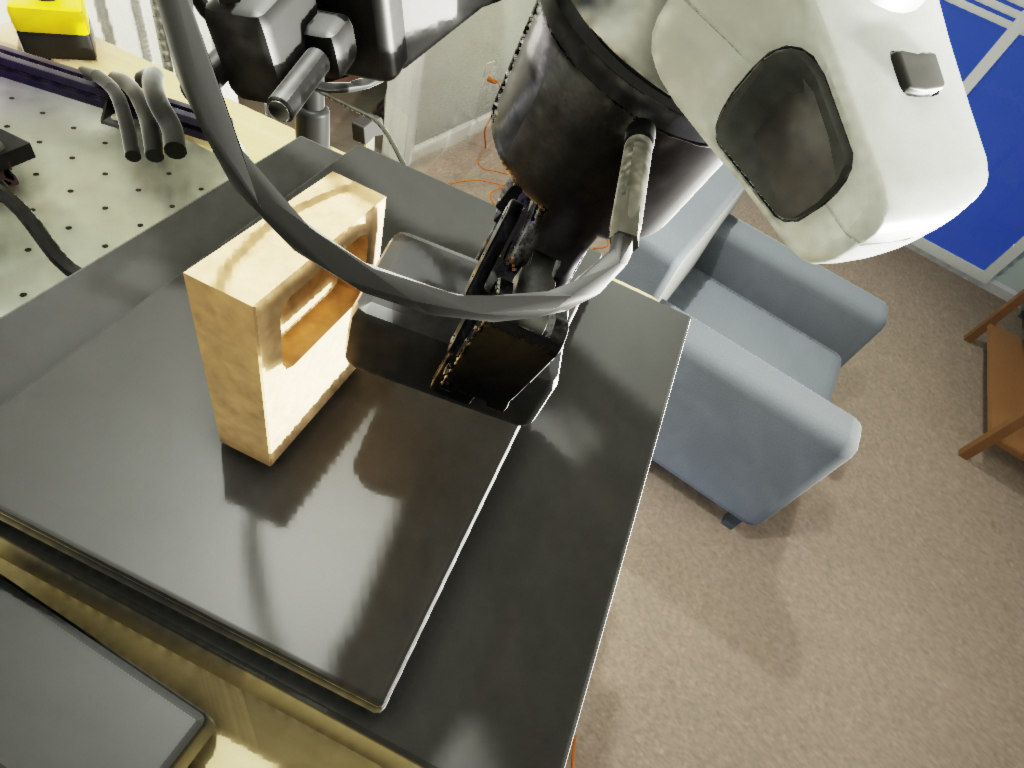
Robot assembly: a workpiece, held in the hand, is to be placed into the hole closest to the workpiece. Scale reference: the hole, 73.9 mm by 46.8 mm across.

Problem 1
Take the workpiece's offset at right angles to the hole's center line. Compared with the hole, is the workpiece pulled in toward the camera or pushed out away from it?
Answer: Pushed out
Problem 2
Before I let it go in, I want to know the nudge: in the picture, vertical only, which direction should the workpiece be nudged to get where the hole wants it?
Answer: Down
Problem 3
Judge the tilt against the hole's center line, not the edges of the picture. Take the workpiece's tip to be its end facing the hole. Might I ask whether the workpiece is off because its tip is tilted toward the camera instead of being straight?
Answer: Yes
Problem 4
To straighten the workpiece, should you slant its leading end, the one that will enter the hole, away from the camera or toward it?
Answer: away
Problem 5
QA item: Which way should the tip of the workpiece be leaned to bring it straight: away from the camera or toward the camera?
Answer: The tip should be leaned 11° away from the camera.
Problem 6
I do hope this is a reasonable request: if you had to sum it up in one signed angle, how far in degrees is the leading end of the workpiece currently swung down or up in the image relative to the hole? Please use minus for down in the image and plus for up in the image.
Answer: -5°
